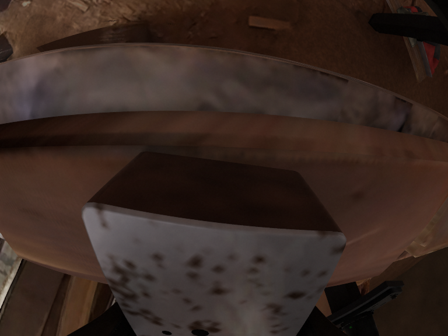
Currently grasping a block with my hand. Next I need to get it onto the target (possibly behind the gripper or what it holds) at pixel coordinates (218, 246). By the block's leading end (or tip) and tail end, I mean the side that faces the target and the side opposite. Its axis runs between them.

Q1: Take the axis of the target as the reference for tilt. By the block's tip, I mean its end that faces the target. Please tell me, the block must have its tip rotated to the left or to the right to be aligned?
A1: To the left.
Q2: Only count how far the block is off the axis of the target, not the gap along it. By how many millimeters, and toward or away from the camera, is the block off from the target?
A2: 5.7 mm away from the camera.
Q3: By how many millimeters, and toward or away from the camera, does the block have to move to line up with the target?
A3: 5.7 mm toward the camera.
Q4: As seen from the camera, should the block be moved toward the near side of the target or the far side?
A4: near
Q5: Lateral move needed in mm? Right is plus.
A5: 1.5 mm
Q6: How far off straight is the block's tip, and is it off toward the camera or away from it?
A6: 12°, away from the camera
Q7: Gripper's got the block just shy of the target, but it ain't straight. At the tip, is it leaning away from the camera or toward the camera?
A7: Away
